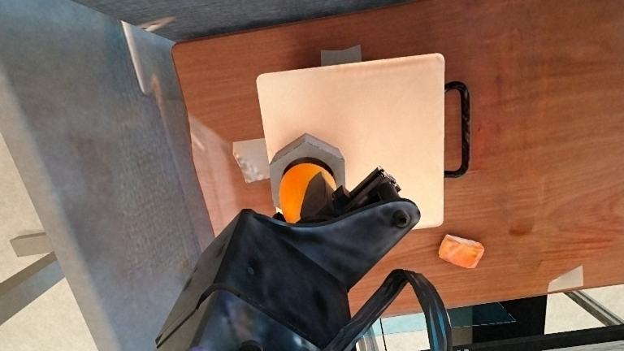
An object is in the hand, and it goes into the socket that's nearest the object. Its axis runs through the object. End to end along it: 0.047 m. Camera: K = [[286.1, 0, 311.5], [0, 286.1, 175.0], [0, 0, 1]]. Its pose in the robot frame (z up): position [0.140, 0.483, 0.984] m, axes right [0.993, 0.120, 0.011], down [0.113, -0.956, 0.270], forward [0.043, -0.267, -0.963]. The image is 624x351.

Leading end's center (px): (308,188)
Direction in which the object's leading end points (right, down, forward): [0.01, -0.36, 0.93]
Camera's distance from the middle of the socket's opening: 19.5 cm
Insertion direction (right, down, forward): [-0.01, -0.27, 0.96]
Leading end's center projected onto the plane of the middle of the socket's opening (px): (308,185)
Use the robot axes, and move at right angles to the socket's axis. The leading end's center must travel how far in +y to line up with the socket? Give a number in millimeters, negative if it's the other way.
2
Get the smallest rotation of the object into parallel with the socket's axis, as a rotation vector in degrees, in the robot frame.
[-6, 1, 0]
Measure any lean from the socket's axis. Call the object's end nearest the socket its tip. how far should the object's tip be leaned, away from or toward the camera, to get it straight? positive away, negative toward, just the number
+6°
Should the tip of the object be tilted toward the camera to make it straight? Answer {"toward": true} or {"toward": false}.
{"toward": false}
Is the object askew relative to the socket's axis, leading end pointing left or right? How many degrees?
1° right
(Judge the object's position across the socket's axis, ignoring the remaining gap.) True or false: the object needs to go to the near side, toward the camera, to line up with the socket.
True
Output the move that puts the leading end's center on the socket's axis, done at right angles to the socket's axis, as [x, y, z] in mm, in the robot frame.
[-0.1, 1.5, 0.0]
